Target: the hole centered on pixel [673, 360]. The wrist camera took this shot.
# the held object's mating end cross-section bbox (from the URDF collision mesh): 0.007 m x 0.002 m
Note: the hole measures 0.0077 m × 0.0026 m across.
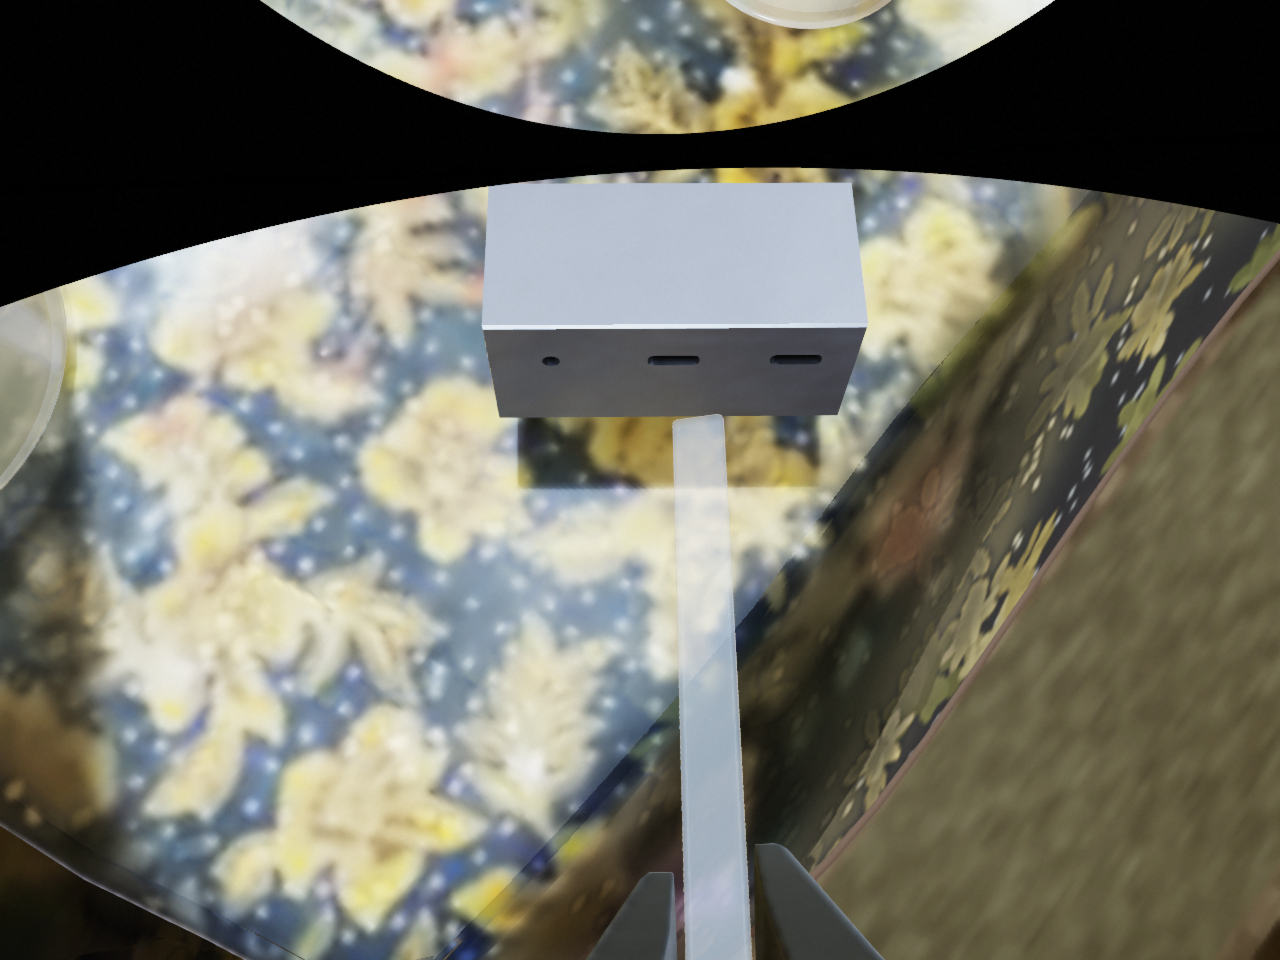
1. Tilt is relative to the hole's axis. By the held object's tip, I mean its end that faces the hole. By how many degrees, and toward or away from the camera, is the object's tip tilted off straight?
6 degrees, away from the camera.

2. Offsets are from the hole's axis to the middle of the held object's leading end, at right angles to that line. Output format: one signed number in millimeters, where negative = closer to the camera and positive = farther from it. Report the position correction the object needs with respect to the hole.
8.1

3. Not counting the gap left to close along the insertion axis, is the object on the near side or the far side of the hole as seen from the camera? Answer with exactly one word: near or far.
near

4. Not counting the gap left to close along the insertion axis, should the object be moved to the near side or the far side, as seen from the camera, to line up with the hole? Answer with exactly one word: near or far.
far

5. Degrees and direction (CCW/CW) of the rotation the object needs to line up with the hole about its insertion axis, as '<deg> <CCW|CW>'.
14 CW

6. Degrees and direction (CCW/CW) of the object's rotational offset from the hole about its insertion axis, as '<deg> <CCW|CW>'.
14 CCW

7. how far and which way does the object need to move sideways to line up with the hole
3.1 mm left
